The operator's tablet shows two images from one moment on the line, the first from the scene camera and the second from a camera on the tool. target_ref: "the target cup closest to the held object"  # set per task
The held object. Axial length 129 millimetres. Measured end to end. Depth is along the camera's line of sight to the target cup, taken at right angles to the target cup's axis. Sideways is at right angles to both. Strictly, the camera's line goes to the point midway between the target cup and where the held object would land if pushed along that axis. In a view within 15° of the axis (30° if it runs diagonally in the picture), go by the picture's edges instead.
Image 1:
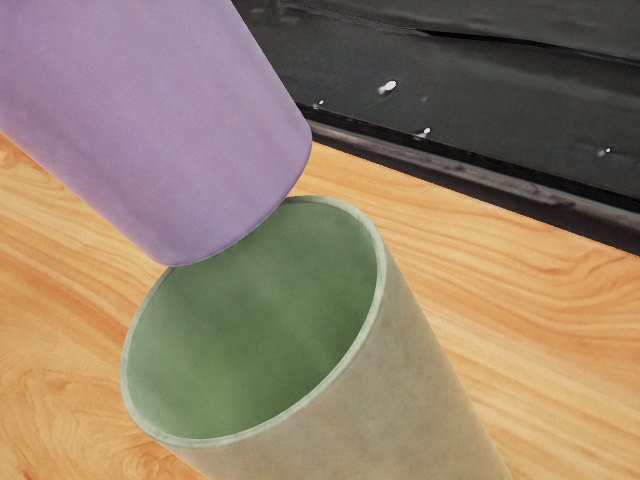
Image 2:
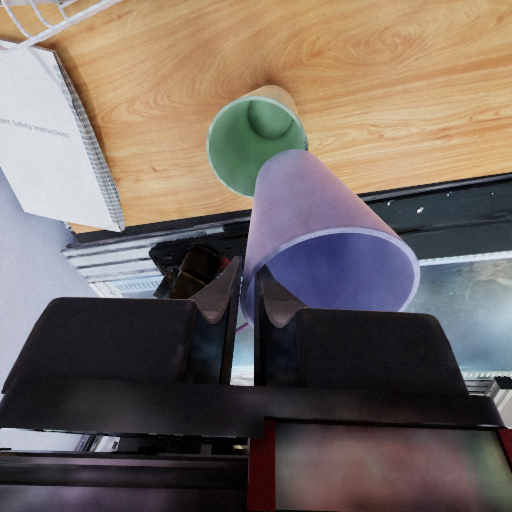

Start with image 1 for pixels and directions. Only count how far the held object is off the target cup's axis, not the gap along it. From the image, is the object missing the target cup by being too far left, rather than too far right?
No

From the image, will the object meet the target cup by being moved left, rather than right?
Yes

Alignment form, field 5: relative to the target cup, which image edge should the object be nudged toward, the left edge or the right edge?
Left edge

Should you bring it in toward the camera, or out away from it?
In toward the camera

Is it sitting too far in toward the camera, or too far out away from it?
Too far out away from it

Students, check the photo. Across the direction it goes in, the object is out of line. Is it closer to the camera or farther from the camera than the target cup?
Farther

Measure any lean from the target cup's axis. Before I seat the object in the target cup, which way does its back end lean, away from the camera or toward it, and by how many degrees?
Away from the camera, by 10 degrees.
